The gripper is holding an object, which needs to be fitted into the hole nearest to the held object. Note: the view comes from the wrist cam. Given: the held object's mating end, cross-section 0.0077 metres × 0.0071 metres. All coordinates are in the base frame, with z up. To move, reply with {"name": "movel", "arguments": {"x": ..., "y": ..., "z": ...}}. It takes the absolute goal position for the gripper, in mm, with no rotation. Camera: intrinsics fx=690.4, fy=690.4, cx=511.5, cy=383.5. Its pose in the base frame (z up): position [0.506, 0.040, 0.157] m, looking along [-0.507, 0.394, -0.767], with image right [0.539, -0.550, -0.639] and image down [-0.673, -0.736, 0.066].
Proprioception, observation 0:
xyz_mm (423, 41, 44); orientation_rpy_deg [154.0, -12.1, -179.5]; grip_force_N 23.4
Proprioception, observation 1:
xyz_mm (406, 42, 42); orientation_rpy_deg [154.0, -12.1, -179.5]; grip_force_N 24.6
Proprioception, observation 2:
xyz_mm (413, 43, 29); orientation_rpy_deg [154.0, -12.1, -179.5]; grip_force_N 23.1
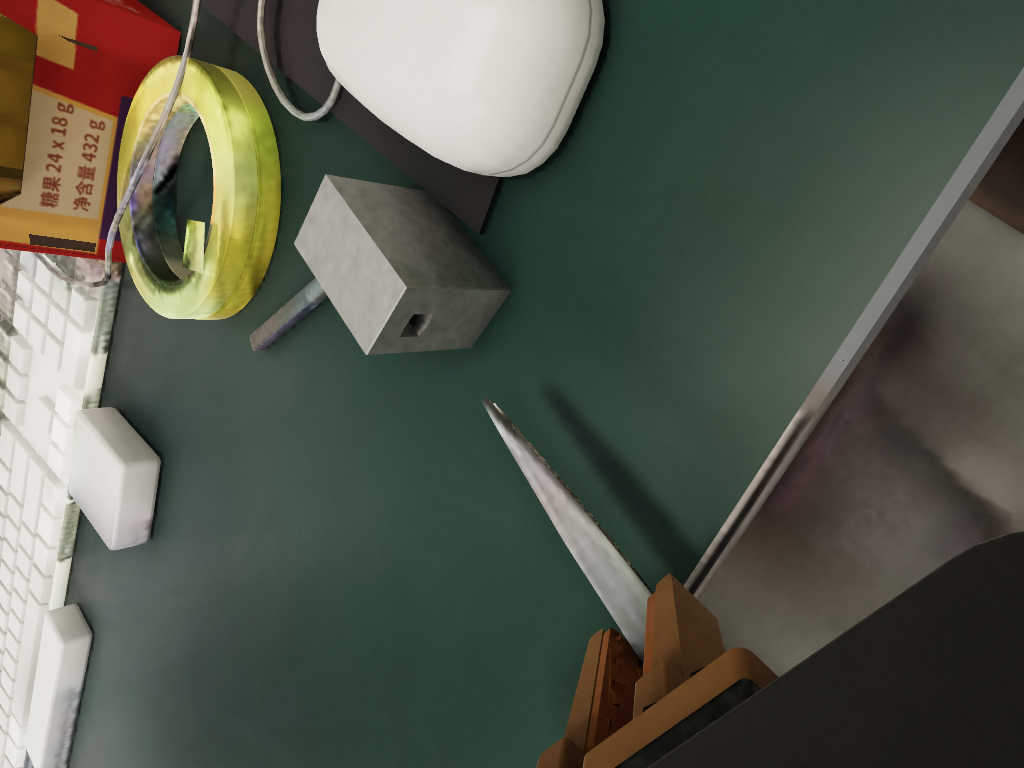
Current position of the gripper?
(413, 43, 29)

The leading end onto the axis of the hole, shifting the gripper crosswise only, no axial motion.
{"name": "movel", "arguments": {"x": 409, "y": 43, "z": 29}}
